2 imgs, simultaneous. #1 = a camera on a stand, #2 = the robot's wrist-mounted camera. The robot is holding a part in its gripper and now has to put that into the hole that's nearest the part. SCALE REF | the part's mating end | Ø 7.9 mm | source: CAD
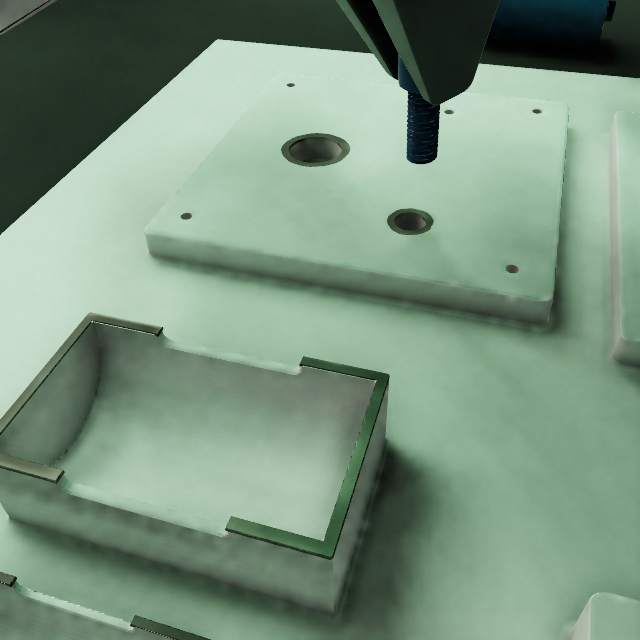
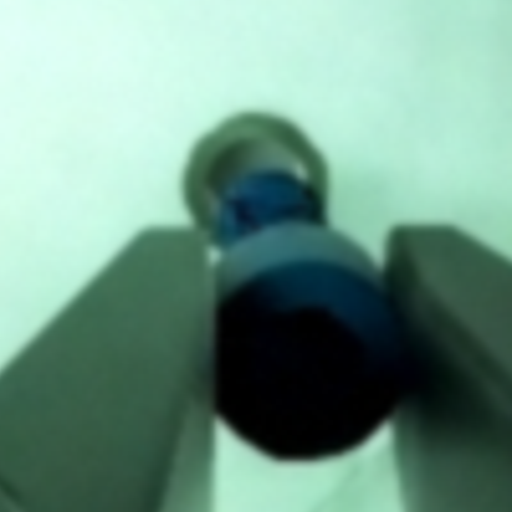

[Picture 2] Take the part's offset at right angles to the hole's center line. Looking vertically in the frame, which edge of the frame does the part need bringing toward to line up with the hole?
The bottom edge
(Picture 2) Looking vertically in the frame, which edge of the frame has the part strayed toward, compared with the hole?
The top edge
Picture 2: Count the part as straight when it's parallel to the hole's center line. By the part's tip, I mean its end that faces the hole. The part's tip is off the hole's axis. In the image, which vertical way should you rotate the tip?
Down
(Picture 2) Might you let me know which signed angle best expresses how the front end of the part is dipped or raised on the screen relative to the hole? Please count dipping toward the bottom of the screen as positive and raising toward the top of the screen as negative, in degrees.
-4°
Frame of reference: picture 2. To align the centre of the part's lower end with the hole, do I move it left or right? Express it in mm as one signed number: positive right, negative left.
-0.1
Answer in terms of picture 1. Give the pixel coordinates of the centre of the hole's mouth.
(410, 221)
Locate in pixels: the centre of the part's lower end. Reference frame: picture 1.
(421, 156)
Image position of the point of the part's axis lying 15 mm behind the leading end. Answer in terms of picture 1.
(423, 101)
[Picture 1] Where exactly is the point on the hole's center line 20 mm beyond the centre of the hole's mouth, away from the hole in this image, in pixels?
(415, 156)
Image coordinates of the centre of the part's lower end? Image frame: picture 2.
(270, 219)
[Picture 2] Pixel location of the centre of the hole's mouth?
(255, 188)
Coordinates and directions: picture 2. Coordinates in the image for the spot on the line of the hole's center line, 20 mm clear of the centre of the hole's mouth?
(270, 248)
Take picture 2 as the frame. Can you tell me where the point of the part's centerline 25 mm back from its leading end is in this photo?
(301, 345)
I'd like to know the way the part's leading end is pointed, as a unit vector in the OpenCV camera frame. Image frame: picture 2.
[-0.02, -0.09, 1.00]
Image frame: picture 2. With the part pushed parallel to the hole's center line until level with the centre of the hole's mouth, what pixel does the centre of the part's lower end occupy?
(257, 164)
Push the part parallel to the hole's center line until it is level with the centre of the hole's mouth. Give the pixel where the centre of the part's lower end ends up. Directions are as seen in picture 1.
(416, 219)
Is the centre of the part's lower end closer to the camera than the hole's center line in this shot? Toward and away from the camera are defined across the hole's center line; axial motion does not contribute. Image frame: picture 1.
no
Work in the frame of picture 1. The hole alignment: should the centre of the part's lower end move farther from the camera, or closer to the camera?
closer
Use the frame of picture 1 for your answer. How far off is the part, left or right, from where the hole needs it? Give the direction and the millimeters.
1.7 mm right
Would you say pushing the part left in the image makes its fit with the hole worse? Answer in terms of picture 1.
No
